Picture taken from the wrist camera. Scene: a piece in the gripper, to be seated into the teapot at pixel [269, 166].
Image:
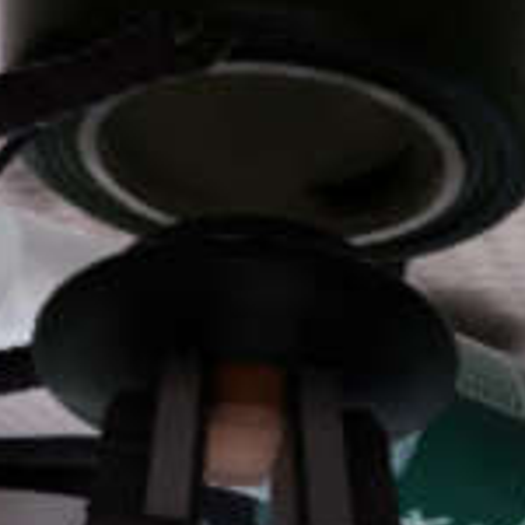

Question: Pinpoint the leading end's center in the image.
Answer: [248, 295]
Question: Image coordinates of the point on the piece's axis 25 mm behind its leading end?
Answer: [239, 445]
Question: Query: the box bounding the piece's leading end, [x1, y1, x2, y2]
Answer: [107, 212, 390, 367]
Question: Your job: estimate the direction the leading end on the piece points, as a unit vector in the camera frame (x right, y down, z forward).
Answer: [0.06, -0.85, 0.53]
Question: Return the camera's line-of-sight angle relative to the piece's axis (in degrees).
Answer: 57°
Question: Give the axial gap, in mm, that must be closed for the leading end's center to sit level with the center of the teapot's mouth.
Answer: 22 mm
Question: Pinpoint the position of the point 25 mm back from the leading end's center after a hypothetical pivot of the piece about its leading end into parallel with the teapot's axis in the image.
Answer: [231, 456]
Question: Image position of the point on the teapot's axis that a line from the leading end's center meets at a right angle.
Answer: [255, 296]
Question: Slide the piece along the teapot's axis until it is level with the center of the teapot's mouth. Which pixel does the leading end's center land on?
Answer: [263, 165]
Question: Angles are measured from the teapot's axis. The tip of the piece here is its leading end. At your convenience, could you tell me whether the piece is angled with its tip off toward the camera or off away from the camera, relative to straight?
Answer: Away
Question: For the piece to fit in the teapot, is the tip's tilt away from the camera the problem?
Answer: Yes
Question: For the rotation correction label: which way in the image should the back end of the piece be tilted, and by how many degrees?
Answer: Left, 2°
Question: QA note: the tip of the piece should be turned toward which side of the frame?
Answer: Right
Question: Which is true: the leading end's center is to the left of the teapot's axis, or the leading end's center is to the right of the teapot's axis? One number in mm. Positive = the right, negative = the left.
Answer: -1
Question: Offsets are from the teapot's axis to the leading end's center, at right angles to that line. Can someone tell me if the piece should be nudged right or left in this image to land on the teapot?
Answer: It should be nudged right.
